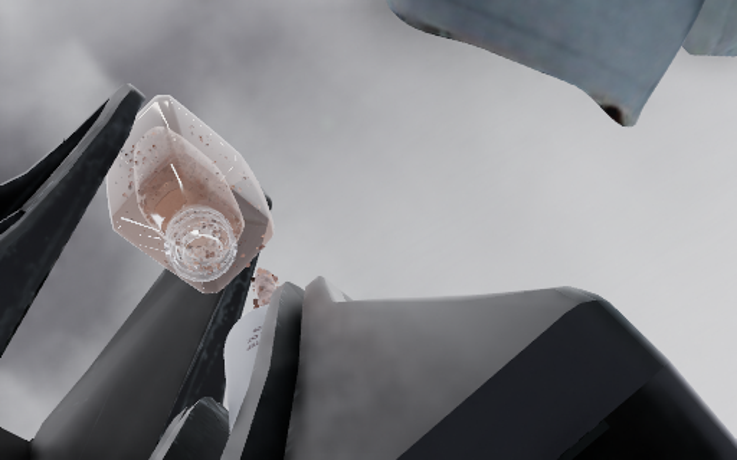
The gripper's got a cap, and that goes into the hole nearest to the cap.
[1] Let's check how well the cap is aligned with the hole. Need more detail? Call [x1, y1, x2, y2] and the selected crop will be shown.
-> [150, 180, 360, 390]
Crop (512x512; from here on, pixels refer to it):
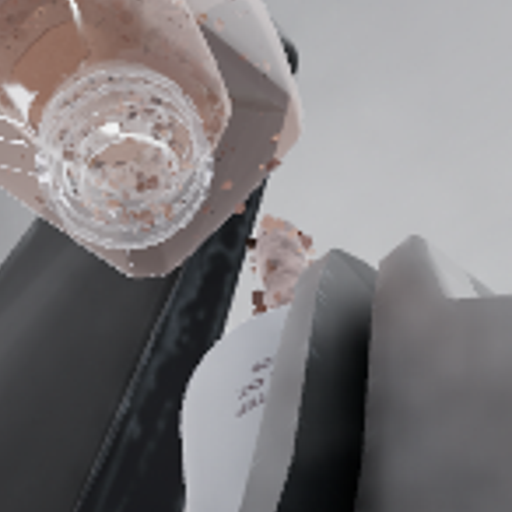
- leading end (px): (274, 233)
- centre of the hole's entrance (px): (130, 184)
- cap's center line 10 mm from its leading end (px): (286, 297)
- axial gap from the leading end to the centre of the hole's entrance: 7.2 mm
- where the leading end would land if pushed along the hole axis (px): (254, 186)

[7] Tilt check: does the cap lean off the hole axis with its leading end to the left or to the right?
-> right

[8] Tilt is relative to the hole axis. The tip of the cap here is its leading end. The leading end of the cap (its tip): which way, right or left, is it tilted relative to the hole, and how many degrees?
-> Right, 5.4°

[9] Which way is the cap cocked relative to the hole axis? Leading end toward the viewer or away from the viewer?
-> away

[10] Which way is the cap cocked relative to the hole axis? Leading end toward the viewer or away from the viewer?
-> away

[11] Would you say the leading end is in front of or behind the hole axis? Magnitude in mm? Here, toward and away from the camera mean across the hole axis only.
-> behind, 3.5 mm
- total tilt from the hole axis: 8.1°
